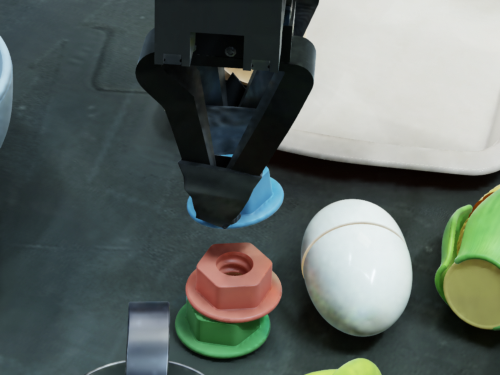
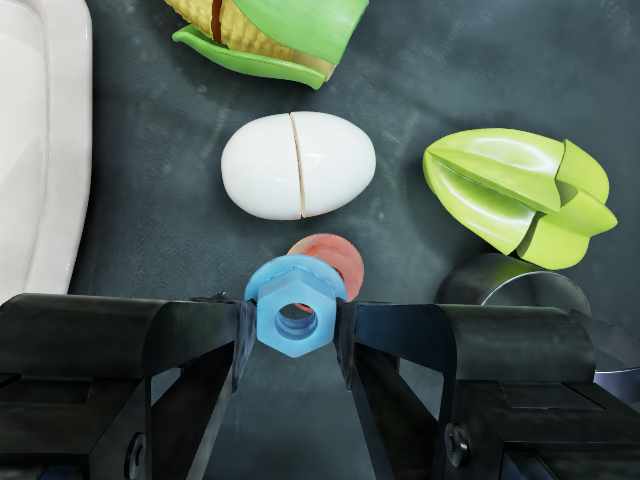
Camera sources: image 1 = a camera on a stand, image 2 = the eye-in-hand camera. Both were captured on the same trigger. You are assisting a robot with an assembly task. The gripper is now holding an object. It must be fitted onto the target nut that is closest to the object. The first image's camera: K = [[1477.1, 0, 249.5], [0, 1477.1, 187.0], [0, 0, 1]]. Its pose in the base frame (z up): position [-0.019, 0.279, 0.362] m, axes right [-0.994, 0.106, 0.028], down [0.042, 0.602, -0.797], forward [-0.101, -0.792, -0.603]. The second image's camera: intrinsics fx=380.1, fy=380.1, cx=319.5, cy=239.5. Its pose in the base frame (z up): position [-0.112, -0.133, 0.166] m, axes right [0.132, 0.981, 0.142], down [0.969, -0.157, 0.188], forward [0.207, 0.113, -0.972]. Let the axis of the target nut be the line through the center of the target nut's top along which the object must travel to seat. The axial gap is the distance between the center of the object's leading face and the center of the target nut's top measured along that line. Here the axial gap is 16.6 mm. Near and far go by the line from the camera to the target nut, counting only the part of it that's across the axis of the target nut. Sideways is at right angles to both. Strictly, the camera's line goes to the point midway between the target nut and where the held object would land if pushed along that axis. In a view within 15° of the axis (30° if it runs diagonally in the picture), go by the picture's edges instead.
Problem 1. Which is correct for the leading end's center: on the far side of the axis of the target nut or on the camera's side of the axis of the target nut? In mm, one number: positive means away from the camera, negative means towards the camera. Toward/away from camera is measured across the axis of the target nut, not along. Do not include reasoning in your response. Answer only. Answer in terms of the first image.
13
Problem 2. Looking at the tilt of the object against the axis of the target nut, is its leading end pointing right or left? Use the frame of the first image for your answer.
right
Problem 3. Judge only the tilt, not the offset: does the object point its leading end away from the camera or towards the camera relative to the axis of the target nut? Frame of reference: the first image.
towards
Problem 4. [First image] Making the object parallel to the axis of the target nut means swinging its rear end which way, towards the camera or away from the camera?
towards
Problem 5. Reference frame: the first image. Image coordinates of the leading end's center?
(235, 202)
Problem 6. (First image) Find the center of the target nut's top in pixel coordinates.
(234, 263)
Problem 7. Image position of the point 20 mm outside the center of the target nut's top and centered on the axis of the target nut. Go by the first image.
(235, 218)
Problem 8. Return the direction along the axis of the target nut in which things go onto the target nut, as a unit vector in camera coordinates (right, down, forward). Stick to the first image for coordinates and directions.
[-0.03, 0.80, 0.60]
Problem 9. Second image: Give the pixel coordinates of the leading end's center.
(296, 300)
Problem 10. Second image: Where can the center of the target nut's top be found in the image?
(327, 283)
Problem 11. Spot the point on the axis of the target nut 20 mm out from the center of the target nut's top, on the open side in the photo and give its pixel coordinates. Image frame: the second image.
(337, 301)
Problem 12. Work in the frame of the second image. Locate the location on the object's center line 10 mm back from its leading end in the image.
(296, 316)
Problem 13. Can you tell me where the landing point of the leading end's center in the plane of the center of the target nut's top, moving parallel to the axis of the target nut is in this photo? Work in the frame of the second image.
(292, 285)
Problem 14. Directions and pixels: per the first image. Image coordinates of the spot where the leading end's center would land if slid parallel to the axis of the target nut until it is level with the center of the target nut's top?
(234, 239)
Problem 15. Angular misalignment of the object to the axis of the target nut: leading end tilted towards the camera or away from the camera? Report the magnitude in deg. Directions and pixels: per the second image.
7° towards
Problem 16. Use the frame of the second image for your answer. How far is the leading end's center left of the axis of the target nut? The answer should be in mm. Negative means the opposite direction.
13
